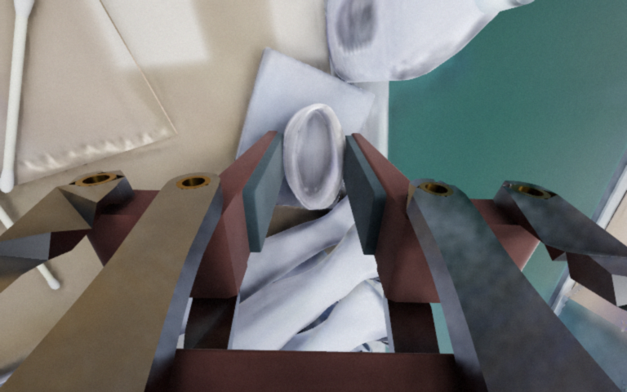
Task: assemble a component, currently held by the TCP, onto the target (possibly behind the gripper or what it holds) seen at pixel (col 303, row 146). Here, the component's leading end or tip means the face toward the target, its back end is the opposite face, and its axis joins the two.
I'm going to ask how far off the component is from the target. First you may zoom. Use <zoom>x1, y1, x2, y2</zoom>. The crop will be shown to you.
<zoom>150, 0, 430, 280</zoom>
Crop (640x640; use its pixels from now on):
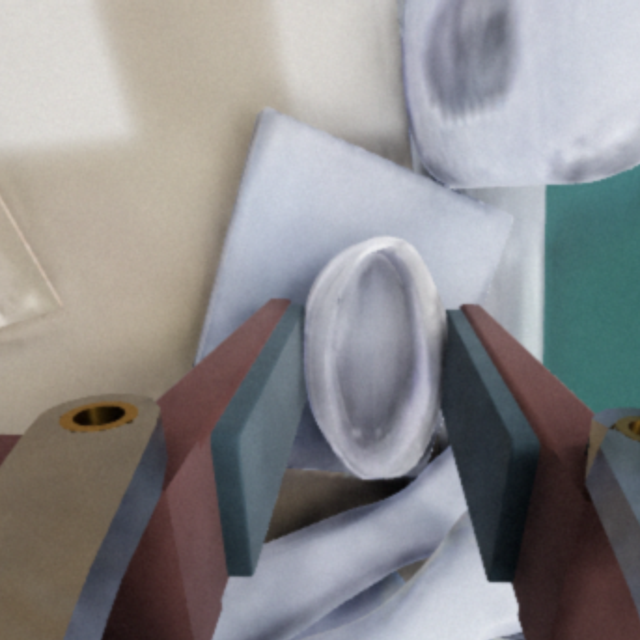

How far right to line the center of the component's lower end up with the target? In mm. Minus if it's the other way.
-2.0

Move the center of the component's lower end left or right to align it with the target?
left

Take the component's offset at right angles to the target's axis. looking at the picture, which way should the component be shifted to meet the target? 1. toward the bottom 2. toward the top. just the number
2

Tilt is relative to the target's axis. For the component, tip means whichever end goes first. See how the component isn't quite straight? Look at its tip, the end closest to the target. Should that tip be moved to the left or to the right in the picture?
Left

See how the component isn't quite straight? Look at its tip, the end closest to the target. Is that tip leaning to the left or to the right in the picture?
Right

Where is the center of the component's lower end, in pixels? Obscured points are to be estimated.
(365, 349)

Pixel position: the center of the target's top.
(350, 334)

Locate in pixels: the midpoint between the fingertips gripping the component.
(374, 354)

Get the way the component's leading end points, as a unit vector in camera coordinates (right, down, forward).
[-0.18, -0.43, 0.88]

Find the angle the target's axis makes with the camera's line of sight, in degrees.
23

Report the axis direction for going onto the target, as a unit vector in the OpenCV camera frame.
[-0.37, -0.39, 0.84]

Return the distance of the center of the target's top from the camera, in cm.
12.2 cm

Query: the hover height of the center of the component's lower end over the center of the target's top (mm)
4.2

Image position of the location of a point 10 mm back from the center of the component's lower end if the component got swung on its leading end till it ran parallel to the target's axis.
(383, 360)

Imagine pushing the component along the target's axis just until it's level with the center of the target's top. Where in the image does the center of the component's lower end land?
(359, 344)

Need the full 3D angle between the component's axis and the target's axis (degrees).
12
